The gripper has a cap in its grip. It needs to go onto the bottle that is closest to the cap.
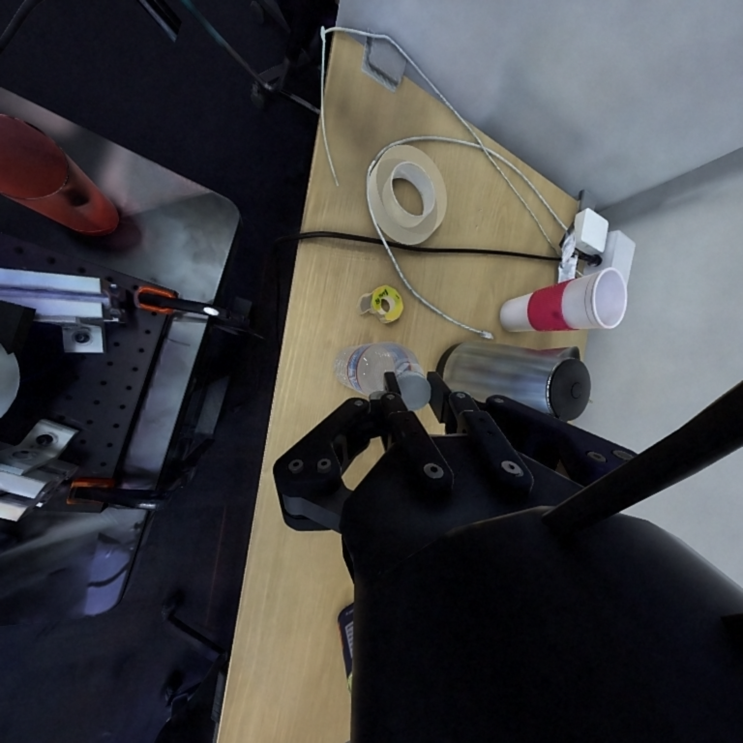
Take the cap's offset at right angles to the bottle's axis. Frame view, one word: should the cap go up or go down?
up

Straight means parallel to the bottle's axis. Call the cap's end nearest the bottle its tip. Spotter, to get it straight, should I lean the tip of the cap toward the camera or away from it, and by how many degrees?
Toward the camera, 17°

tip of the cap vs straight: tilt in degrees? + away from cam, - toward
+17°

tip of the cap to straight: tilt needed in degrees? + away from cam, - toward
-17°

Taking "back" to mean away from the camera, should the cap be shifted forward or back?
back

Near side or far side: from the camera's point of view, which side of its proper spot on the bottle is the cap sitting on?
Near side

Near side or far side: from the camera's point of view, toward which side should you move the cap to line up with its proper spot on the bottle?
Far side

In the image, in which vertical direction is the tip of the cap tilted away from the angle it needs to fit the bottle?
Up
